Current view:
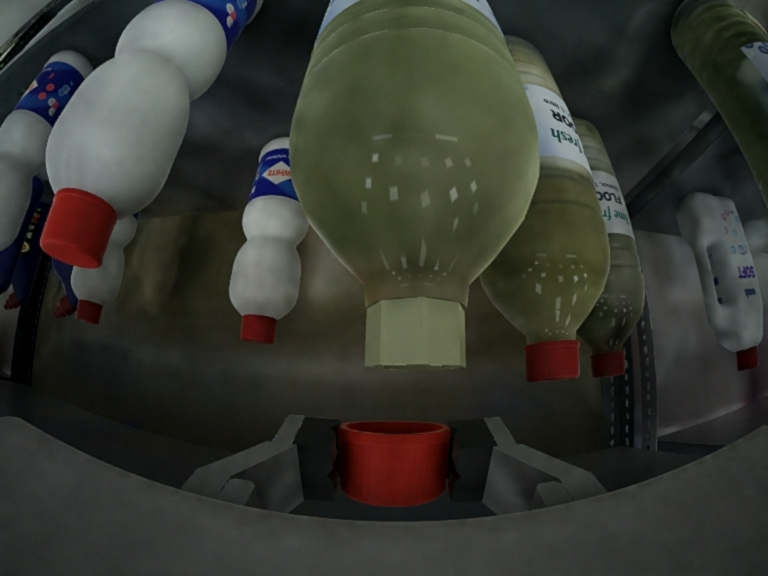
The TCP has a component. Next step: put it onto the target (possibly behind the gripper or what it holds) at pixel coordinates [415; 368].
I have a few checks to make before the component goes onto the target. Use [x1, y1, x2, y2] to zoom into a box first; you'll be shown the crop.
[250, 290, 500, 540]
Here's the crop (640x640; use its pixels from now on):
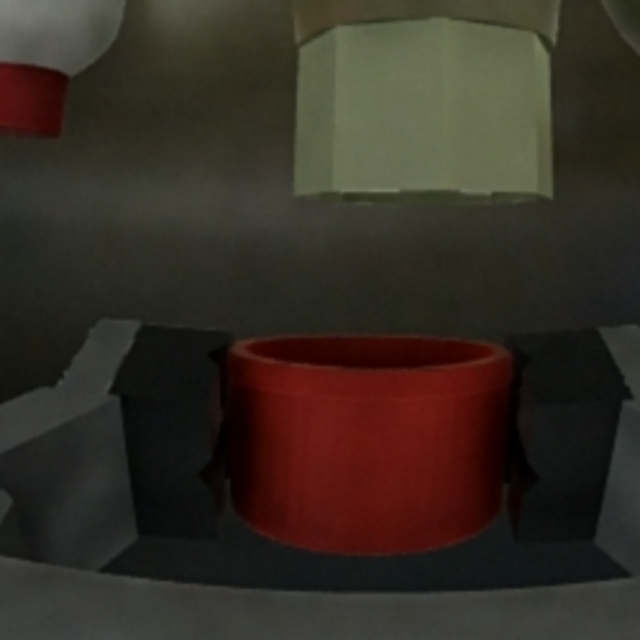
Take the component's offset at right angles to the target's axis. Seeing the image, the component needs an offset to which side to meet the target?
The right
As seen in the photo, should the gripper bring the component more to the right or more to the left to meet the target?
It should bring it more to the right.
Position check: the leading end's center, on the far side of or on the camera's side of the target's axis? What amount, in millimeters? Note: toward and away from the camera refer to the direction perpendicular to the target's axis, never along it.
Can't tell exactly from this view: probably between 3 mm to the far side and 18 mm to the far side. I'd look again from closer, or from another side.
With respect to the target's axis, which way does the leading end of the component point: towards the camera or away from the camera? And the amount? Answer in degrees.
Towards, 1°
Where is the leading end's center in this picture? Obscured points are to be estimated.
(369, 350)
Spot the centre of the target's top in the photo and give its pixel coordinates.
(423, 199)
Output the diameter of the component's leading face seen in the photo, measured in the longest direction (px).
291 px
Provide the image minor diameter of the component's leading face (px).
37 px
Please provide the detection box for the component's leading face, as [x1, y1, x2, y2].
[224, 334, 515, 371]
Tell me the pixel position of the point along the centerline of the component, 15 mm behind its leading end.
(367, 481)
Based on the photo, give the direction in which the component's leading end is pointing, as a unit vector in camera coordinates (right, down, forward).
[0.02, -0.96, 0.29]
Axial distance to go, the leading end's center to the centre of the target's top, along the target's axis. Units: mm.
16 mm
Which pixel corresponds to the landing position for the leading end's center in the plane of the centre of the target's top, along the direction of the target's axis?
(373, 204)
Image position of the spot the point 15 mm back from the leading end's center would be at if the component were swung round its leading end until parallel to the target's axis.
(365, 481)
